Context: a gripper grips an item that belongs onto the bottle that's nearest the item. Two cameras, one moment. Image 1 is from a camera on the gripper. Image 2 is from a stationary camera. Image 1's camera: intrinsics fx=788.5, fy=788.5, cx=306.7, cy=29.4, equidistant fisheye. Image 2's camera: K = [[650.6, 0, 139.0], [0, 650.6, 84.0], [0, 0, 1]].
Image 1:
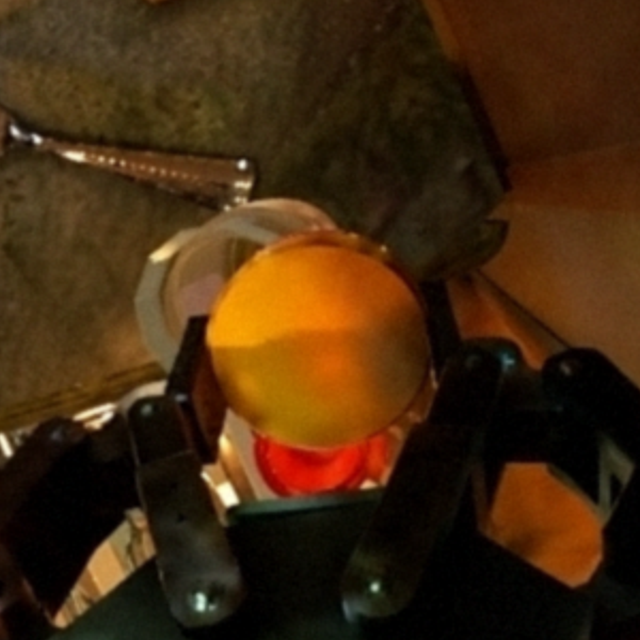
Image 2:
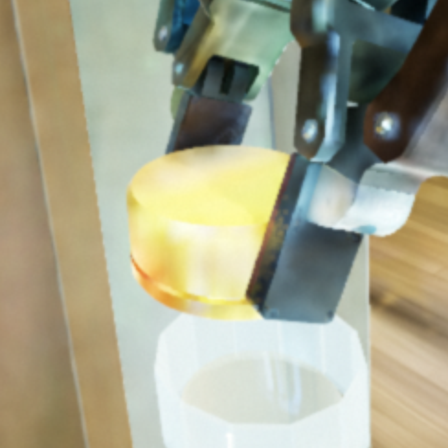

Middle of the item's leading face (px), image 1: (323,328)
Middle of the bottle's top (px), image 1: (219,310)
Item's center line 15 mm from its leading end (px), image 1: (319,342)
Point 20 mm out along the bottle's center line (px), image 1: (203,322)
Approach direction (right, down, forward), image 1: [0.09, 0.20, 0.98]
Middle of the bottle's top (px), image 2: (256,349)
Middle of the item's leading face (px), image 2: (228,261)
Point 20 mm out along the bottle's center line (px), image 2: (250,273)
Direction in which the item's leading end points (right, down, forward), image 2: [0.08, 0.96, 0.26]
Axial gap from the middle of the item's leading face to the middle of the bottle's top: 6 mm
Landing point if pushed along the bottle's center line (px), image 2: (230,281)
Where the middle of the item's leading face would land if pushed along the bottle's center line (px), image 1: (324,325)
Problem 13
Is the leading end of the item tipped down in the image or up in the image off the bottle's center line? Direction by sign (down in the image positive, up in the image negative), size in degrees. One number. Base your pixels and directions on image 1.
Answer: -2
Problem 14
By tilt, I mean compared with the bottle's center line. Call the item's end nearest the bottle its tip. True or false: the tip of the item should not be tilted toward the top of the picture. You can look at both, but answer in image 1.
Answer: True
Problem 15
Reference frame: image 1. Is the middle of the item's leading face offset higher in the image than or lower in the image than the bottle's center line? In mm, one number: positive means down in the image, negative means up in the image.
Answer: 3
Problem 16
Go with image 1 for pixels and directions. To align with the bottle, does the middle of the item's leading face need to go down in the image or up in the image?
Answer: Up
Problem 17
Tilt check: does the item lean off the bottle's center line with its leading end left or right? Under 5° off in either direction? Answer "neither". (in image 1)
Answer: neither
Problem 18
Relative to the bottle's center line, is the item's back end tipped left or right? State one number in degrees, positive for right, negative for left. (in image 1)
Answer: 0
